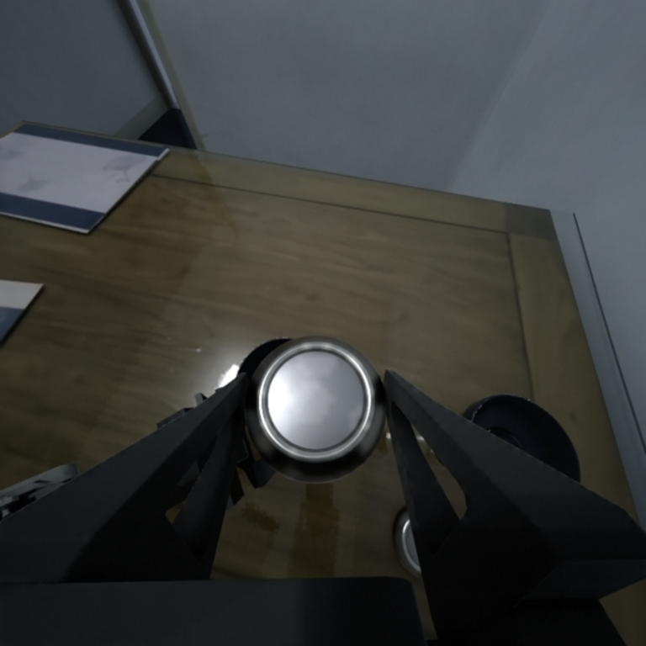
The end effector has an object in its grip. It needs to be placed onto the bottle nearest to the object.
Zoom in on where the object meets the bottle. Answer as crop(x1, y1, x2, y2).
crop(190, 310, 470, 590)
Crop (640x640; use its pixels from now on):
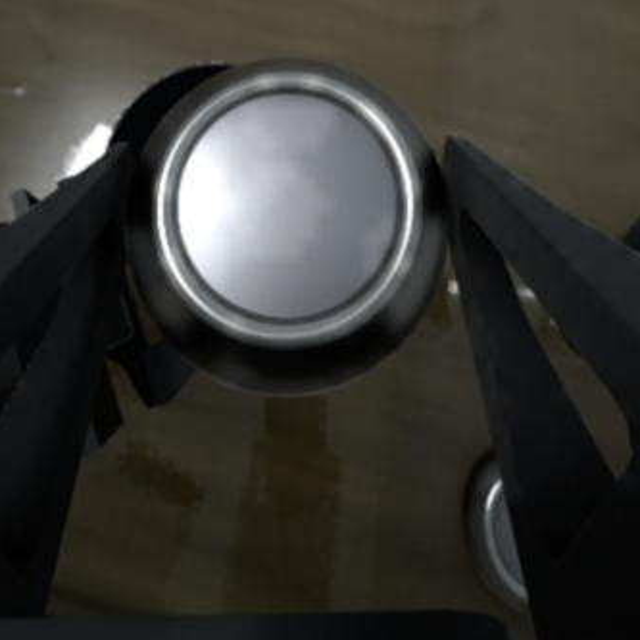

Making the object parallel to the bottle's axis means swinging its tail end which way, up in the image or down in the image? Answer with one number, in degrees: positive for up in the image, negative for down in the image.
-4.5

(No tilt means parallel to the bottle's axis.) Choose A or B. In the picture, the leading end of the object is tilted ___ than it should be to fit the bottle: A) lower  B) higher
A

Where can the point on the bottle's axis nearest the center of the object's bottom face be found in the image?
(190,132)

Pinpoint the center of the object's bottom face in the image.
(288,208)

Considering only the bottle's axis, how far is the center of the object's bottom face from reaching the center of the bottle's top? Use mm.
Can't tell exactly when looking along the axis: about 18 to 34 mm. A look from the side would help.

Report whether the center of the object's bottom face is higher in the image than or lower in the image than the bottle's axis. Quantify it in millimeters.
lower, 15.7 mm

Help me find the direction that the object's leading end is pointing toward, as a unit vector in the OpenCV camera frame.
[-0.02, 0.51, 0.86]

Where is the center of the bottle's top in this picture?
(210,162)

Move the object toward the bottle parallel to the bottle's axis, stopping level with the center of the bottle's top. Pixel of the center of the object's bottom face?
(289,224)

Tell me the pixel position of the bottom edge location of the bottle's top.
(201,286)
